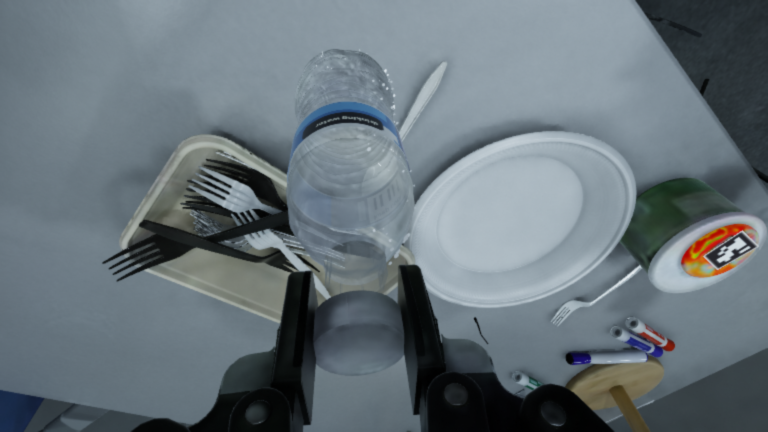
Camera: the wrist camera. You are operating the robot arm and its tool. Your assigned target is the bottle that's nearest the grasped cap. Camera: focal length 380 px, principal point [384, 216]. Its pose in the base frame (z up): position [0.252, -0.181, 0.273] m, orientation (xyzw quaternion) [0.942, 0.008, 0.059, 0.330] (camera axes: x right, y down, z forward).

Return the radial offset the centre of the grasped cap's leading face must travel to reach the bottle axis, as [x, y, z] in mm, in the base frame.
[0.6, -5.2, 0.0]

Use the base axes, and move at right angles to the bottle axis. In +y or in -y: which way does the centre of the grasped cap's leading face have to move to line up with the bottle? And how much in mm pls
-y, 5.2 mm

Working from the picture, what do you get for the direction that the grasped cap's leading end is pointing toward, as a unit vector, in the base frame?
[0.00, 0.01, -1.00]

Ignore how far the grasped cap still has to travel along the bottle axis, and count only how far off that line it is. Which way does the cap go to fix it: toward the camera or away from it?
Away from the camera, 5.3 mm.

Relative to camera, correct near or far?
Far

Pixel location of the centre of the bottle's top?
[356, 281]

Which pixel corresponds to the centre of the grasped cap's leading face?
[357, 318]

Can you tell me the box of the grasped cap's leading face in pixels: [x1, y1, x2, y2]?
[311, 288, 402, 344]

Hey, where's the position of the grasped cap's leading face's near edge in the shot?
[355, 288]

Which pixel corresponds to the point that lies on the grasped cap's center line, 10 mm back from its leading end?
[359, 346]

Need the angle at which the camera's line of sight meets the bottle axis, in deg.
48°

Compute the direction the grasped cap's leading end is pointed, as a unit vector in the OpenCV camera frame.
[-0.11, -0.63, 0.77]

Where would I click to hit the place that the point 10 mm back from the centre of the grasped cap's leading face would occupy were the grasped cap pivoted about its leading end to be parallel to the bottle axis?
[359, 346]

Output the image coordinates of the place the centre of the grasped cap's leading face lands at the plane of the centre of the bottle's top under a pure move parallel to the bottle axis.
[354, 271]
